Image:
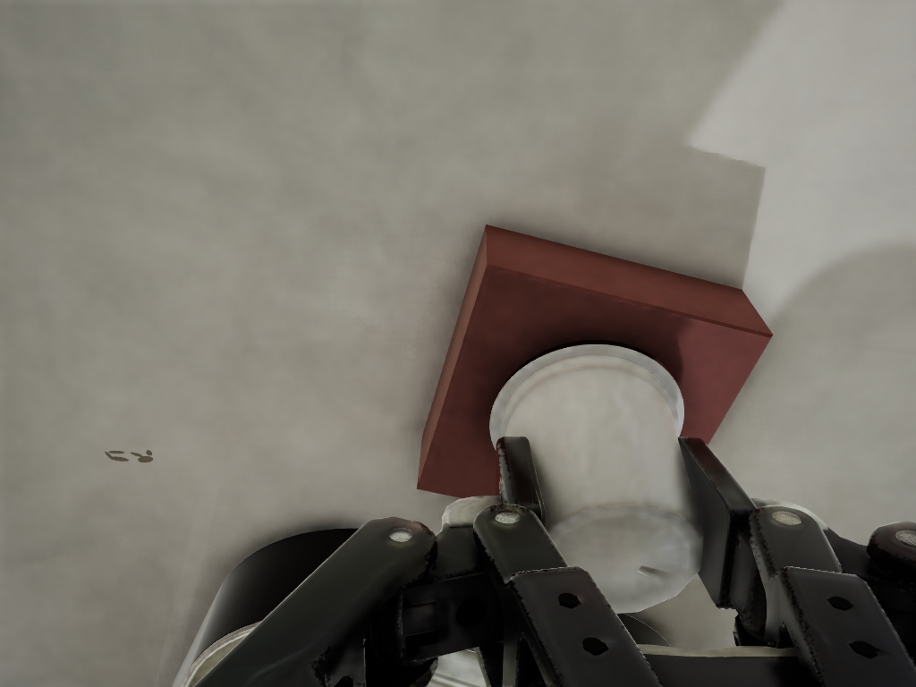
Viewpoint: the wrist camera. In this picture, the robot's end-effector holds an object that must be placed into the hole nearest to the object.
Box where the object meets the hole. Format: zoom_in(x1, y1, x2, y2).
zoom_in(370, 180, 800, 610)
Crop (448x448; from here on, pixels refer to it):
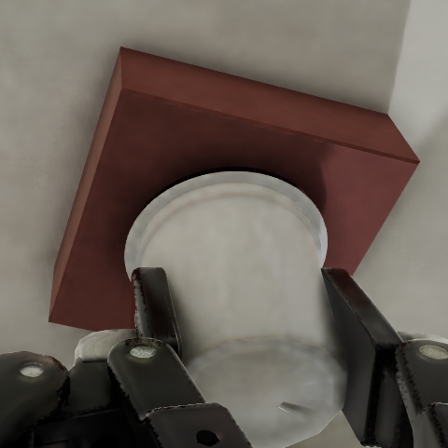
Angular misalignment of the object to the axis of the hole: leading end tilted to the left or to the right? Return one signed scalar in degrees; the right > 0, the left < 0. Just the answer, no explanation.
0
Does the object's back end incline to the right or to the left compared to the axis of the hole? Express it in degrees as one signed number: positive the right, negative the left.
0
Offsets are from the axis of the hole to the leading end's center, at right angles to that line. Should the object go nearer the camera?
No
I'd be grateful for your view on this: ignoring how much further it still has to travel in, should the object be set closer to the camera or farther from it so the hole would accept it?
farther
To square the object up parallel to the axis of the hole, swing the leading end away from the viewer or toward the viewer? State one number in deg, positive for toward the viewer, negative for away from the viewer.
-2
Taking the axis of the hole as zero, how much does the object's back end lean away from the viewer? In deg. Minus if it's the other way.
2
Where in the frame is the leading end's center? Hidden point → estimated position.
(224, 251)
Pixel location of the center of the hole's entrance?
(225, 249)
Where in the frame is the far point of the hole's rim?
(240, 319)
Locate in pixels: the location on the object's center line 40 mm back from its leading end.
(251, 375)
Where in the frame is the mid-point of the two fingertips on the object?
(234, 303)
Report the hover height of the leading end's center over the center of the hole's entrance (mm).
6 mm
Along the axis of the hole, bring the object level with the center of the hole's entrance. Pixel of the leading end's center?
(221, 237)
